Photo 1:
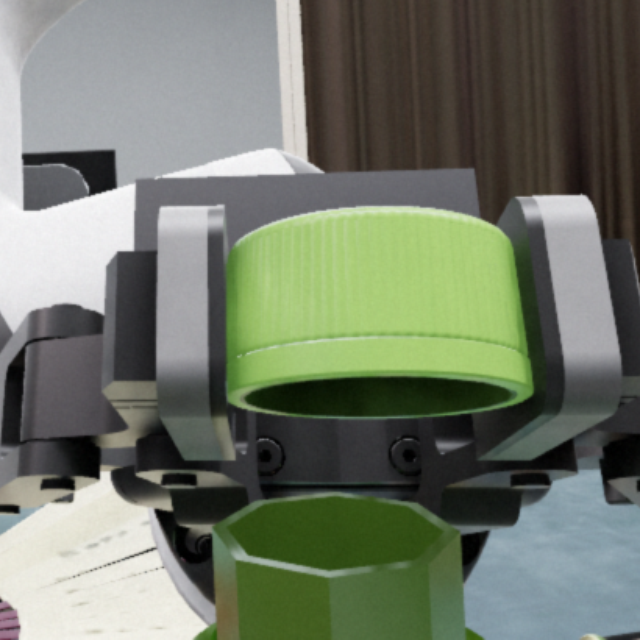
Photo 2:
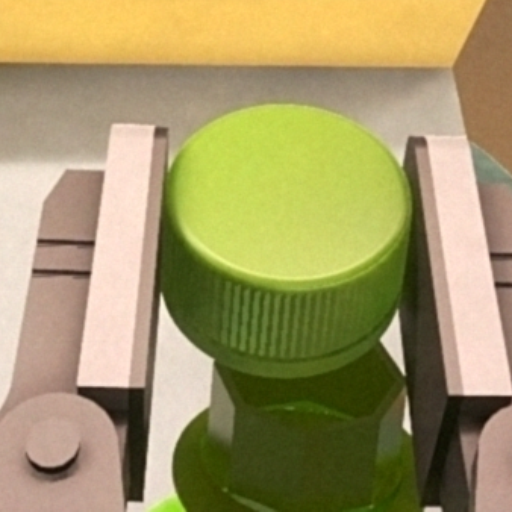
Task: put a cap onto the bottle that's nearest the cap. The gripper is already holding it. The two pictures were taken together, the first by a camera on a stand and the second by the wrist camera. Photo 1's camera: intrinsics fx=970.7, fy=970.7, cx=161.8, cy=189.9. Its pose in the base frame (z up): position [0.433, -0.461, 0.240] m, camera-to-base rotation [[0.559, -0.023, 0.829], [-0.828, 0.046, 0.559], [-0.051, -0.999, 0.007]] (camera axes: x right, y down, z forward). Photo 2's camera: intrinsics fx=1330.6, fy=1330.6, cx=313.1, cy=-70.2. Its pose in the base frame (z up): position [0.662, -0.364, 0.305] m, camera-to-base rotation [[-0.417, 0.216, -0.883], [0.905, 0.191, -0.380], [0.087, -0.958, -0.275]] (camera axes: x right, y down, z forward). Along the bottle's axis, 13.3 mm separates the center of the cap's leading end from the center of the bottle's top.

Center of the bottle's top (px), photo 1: [332, 529]
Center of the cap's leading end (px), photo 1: [374, 399]
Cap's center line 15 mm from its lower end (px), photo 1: [365, 256]
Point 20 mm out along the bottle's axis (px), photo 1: [322, 333]
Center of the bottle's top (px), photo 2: [310, 371]
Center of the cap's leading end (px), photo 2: [281, 274]
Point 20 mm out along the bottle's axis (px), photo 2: [324, 231]
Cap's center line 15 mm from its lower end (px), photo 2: [288, 192]
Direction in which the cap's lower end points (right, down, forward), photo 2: [-0.08, 0.80, 0.60]
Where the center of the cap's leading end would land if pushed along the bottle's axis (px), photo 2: [272, 366]
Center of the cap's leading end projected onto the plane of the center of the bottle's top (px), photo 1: [381, 531]

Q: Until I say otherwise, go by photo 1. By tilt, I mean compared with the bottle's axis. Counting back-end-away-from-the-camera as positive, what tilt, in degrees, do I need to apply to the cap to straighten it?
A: -21 degrees

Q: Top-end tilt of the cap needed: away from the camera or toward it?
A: The top end needs tilting 21° toward the camera.

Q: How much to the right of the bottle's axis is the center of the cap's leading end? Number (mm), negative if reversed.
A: 4.9

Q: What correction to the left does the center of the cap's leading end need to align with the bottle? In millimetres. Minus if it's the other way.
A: 4.9

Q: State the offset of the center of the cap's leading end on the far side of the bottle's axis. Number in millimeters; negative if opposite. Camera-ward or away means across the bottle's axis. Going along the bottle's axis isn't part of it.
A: -0.4

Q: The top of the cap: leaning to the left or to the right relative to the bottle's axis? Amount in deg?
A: 0°

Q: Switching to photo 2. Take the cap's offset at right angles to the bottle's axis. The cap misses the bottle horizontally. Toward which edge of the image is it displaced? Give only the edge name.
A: left

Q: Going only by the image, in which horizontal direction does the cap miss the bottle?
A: Leftward

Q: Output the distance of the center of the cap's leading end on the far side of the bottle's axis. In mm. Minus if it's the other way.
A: 0.3
